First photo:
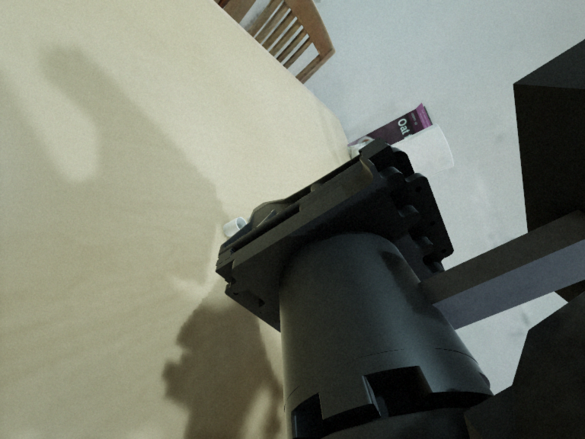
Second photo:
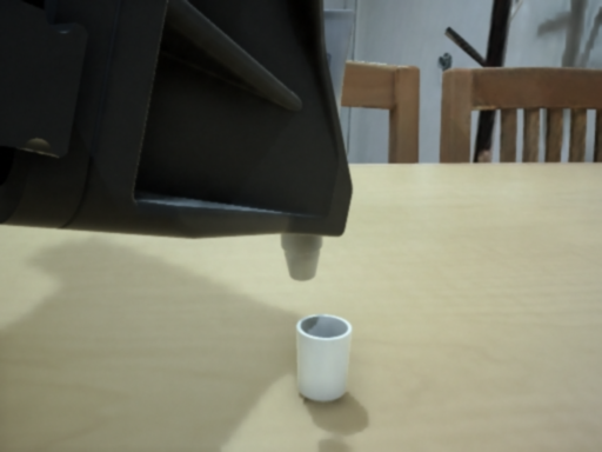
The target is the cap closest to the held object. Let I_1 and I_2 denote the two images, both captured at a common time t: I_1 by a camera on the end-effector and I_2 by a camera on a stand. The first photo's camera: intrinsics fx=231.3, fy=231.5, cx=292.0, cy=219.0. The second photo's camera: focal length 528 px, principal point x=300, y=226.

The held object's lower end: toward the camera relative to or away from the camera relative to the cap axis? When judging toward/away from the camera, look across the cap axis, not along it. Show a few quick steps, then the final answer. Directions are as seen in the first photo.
The first photo: leading end at x=249, y=220, cap at x=241, y=224
The second photo: leading end at x=302, y=276, cap at x=324, y=326
Let g be the gap along the axis, d the offset away from the first photo's camera, and s the offset downward in the first photo
s ≈ 0.0 mm
In the first photo it looks 7.5 mm out along the axis: 0.77 g + 0.64 d = 7.5
In the second photo it looks -6.2 mm across the axis (right is positive): 0.91 d + 0.42 s = -6.2
Solving: g = 15.4 mm, d = -6.8 mm
=> Toward

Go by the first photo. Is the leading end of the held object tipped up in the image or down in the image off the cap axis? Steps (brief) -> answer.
Leading end at x=249, y=220
10 mm back along its center line: x=257, y=218
If it were straight, that would be at x=257, y=216
The difference has a component of 1.3 px down in the image
At about 1.13 px/mm, that's 1.3 / 1.13 = 1.2 mm
Its back end leans asin(1.2 / 10) = 7° that way, so its leading end points up in the image
=> Up
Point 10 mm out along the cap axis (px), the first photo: x=249, y=220
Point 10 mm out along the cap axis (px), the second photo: x=326, y=292
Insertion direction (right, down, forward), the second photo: [-0.03, 0.96, 0.28]
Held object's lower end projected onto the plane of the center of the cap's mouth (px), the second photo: x=300, y=330
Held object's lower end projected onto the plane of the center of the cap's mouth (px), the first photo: x=237, y=226

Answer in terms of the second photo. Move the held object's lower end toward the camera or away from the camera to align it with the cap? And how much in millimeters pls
2.8 mm away
